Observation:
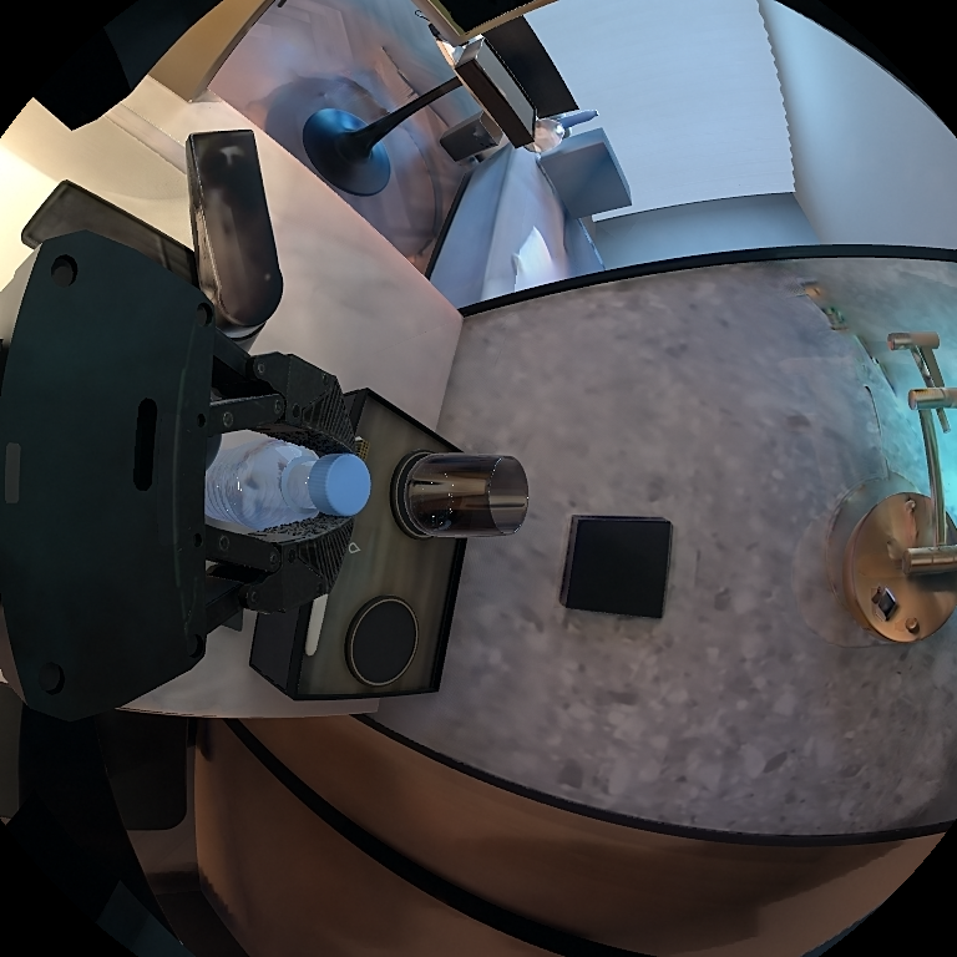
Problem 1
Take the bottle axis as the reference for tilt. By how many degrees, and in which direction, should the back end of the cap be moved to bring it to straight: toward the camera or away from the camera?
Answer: 5.6°, toward the camera
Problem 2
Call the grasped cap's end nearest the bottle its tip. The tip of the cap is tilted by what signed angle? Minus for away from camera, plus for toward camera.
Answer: +5.6°
